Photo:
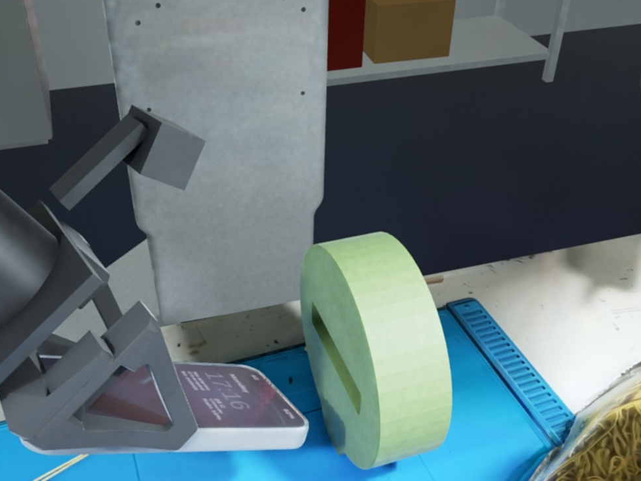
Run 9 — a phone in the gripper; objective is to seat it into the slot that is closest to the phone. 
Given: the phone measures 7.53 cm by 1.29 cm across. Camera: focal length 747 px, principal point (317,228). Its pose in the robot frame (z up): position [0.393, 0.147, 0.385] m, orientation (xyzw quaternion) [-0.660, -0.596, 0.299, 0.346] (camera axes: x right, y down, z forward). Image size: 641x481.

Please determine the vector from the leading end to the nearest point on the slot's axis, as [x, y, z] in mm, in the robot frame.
[-8.0, -1.8, 20.3]
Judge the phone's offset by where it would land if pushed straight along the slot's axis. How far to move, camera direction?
10 mm toward the camera.
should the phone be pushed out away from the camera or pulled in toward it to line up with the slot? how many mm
pulled in toward the camera, 10 mm
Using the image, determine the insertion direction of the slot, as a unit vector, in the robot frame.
[-0.22, 0.97, 0.00]
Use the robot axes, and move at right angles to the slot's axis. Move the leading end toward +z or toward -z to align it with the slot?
+z
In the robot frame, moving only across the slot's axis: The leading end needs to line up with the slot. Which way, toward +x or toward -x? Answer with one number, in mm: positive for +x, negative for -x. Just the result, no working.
-8
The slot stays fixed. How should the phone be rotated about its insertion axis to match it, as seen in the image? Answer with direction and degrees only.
clockwise 16 degrees
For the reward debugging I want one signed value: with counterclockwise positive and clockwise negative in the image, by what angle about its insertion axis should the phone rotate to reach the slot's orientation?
-16°
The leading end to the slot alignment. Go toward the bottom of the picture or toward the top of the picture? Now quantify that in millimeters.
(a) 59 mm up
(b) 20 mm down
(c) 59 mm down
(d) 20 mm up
d
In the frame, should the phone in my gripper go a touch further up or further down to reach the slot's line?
up
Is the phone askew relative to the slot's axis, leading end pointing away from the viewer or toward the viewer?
away
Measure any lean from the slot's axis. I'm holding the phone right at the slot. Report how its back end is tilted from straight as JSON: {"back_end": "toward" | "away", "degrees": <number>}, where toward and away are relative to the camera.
{"back_end": "toward", "degrees": 23}
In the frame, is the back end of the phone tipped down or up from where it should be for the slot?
up
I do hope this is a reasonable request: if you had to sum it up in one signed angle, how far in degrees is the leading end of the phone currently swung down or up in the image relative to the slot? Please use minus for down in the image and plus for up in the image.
-13°
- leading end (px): (282,404)
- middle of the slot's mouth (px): (334,355)
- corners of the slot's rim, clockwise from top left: (311,299), (361,395), (359,418), (311,321)
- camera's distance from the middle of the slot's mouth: 43.7 cm
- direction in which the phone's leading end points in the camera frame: [0.81, 0.15, 0.57]
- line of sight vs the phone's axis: 57 degrees
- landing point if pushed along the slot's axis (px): (338,390)
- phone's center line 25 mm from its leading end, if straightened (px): (239,415)
